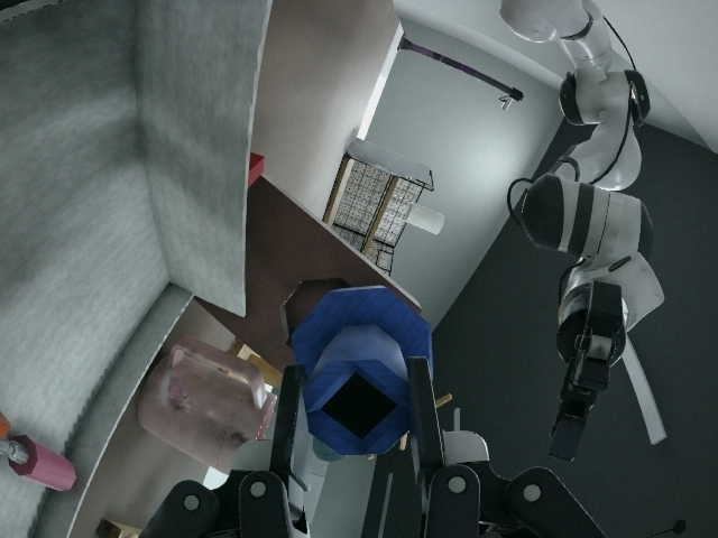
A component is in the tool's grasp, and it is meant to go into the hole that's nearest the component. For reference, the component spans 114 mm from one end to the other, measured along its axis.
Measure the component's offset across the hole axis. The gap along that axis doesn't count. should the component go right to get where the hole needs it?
no
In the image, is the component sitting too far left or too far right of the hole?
Right
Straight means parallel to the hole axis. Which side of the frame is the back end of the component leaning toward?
Left
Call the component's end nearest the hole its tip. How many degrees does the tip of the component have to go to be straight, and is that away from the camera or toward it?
6.9°, toward the camera
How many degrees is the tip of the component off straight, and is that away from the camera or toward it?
6.9°, away from the camera
